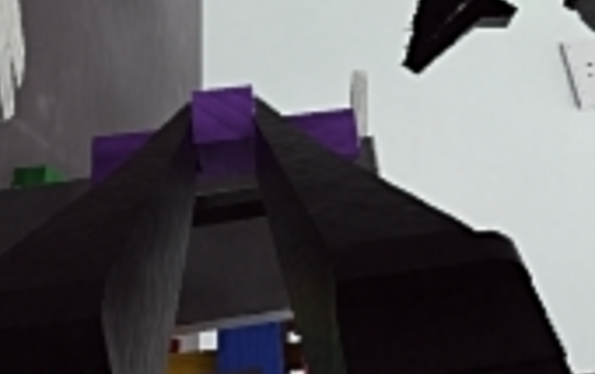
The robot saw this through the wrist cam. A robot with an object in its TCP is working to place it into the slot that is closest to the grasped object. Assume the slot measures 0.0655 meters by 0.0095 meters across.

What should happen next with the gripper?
Swing the object's tail end 7 degrees to the left, pivoting on its leading end. Shift the object 6 mm to the left and 4 mm toward the bottom of the picture. Then push it straight in.
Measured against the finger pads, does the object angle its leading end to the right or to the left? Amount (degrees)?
0 degrees
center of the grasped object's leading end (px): [233, 188]
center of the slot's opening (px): [216, 207]
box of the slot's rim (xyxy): [116, 178, 318, 238]
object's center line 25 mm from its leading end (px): [231, 170]
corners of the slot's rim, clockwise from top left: [117, 207], [314, 178], [318, 208], [116, 238]
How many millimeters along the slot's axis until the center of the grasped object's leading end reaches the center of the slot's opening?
Hard to tell when looking along the axis: roughly 0 to 23 mm. A side view would settle it.
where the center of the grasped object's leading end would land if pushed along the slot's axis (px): [237, 193]
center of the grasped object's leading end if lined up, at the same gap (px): [212, 203]
